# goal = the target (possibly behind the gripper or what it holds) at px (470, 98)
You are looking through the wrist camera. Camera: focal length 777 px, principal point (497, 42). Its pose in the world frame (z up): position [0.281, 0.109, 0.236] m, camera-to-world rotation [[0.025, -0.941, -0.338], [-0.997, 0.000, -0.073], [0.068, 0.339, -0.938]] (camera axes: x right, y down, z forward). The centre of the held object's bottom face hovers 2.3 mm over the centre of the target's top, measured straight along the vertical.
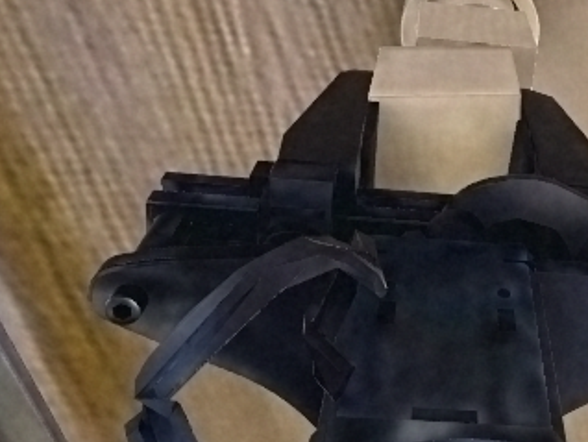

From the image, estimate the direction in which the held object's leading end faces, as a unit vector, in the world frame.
[-0.01, -0.01, -1.00]

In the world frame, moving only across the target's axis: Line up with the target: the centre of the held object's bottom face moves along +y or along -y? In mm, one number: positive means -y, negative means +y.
+6.0

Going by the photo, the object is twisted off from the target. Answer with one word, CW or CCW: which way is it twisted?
CCW

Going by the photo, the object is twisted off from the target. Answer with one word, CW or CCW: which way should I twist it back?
CW

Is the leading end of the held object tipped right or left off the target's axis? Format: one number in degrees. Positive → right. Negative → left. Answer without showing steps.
+1
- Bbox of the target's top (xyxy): [405, 35, 538, 156]
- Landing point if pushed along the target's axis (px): (446, 98)

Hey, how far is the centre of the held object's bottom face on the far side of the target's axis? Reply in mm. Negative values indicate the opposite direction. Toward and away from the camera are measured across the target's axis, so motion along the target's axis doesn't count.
-0.4
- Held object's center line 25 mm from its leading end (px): (445, 149)

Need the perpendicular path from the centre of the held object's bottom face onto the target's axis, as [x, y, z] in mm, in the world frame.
[0.0, -6.0, 0.0]

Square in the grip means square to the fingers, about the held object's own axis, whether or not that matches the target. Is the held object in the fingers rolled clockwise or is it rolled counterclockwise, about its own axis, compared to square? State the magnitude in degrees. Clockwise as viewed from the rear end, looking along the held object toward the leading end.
Counterclockwise, 6°
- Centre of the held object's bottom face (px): (446, 101)
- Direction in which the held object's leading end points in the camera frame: [-0.06, -0.33, 0.94]
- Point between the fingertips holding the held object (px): (443, 123)
